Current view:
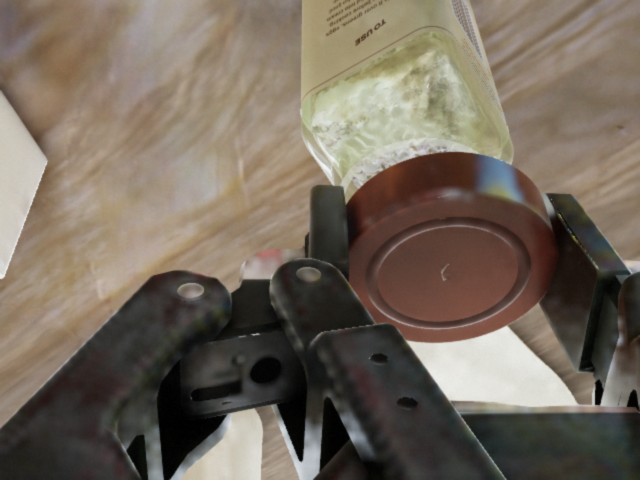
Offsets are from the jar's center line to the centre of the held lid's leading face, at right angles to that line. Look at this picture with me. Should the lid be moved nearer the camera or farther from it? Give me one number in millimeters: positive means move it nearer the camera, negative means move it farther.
-3.7 mm

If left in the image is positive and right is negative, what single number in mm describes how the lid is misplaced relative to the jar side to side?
-3.8 mm

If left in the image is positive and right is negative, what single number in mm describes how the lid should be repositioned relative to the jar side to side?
+3.8 mm

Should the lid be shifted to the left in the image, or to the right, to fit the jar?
It should be shifted to the left.
